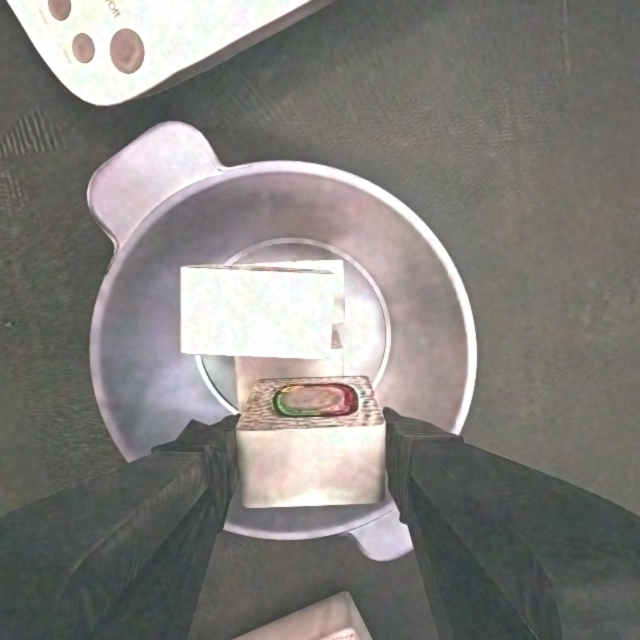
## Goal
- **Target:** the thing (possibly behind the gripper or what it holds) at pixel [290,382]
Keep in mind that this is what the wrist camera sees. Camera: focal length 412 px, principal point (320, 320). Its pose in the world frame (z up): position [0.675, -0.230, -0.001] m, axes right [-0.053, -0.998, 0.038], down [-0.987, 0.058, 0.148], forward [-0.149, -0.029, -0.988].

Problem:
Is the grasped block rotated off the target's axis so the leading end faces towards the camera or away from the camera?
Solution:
towards
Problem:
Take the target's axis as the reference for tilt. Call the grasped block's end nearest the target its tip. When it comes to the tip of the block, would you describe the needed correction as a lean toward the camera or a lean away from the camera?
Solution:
Away
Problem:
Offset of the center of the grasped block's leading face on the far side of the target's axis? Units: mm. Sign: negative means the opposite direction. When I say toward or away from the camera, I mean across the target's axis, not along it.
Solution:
+8
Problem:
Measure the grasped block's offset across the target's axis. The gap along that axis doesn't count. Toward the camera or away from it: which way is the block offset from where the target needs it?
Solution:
Away
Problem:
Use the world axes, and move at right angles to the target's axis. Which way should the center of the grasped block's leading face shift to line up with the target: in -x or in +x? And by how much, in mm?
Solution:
+x, 8 mm
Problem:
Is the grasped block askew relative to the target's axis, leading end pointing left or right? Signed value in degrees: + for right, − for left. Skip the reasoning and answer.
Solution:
+1.2
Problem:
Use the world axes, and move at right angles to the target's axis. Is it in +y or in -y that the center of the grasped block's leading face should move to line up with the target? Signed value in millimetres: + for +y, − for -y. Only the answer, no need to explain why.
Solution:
+7
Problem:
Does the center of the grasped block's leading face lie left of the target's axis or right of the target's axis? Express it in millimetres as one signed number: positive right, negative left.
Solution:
+8
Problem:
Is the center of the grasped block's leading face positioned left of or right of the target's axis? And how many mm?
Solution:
right, 8 mm
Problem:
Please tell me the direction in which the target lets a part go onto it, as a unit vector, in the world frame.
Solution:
[0.00, 0.00, -1.00]
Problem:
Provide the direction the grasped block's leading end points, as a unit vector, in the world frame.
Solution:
[0.06, -0.03, -1.00]
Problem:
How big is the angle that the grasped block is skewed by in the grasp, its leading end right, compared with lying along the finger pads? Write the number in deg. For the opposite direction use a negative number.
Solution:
+0.2
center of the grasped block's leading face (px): (313, 406)
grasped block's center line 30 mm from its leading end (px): (313, 453)
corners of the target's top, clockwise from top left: (234, 354), (342, 348), (345, 408), (239, 415)
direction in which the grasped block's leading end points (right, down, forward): [-0.01, -0.21, 0.98]
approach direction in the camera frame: [-0.04, -0.15, 0.99]
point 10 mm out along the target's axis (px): (289, 391)
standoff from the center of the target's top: 2 mm
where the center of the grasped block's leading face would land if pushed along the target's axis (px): (313, 403)
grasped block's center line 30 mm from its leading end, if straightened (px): (316, 446)
